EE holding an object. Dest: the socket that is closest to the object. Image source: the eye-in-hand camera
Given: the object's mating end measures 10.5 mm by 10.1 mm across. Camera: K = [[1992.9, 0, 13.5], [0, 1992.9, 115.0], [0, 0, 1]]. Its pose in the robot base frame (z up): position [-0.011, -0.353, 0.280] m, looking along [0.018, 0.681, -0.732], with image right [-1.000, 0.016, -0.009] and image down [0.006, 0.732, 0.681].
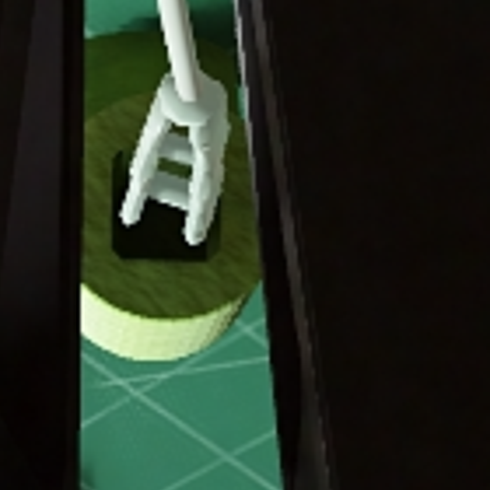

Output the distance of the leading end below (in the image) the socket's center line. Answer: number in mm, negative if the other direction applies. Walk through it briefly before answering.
Leading end at (170, 204), socket at (166, 204)
Gap along the axis ≈ 9.9 mm
Pushed straight in, it lands at (165, 220)
Its miss has a component of 16.4 px down in the image
Scale that way ≈ 8.15 px/mm
Offset = 16.4 / 8.15 = 2.0 mm
Answer: 2.0
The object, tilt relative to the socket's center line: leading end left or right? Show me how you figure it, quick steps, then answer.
Leading end at (170, 204)
30 mm back along its center line: (201, 105)
If it were straight, that would be at (187, 144)
The difference has a component of 14.5 px right
At about 9.9 px/mm, that's 14.5 / 9.9 = 1.5 mm
Its back end leans asin(1.5 / 30) = 3° that way, so its leading end points left
Answer: Left
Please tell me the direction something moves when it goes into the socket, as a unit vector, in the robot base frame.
[0.00, 0.84, -0.54]
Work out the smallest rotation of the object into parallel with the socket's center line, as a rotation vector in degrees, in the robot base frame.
[-8, 2, 2]
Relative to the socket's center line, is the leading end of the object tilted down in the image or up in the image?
Down
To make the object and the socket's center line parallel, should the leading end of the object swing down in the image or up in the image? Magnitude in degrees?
Up, 8°
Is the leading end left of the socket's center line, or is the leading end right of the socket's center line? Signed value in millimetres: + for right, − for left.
-0.2
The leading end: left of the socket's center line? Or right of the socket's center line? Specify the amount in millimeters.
Left, 0.2 mm
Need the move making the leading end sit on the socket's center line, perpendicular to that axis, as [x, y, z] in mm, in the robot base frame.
[-0.2, -1.1, -1.7]
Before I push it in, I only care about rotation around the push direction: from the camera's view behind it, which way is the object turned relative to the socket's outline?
Clockwise
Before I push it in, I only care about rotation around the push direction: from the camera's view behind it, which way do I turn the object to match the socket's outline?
Counterclockwise
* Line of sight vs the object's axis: 20°
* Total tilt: 8°
